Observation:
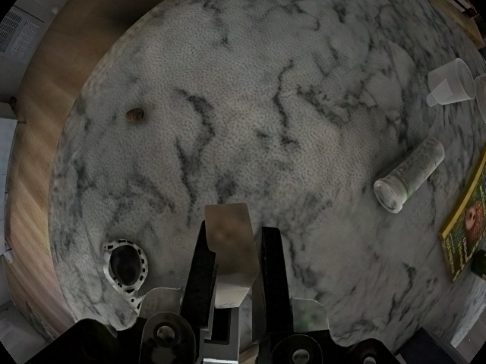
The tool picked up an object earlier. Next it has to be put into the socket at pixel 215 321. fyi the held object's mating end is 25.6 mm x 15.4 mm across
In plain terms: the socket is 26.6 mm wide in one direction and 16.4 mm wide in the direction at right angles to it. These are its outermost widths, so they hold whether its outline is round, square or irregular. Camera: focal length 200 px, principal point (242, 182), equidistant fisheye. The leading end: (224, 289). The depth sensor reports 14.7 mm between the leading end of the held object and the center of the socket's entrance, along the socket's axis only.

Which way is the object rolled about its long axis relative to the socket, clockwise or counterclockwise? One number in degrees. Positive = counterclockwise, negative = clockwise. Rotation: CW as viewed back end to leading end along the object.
+10.5

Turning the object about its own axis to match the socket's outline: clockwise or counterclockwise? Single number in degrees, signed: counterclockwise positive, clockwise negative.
-10.5

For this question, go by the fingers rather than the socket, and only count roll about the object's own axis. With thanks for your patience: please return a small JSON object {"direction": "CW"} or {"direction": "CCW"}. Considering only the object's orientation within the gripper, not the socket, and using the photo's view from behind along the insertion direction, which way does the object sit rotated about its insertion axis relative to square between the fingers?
{"direction": "CCW"}

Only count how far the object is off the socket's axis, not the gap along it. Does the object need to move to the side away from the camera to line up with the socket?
No

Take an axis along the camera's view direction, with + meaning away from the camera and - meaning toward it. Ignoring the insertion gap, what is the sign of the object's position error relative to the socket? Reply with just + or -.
+

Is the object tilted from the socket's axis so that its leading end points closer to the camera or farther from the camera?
Farther

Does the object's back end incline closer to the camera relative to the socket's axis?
Yes
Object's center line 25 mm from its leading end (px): (224, 280)
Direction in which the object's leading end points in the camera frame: [-0.08, 0.68, 0.73]
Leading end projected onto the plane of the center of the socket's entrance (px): (226, 297)
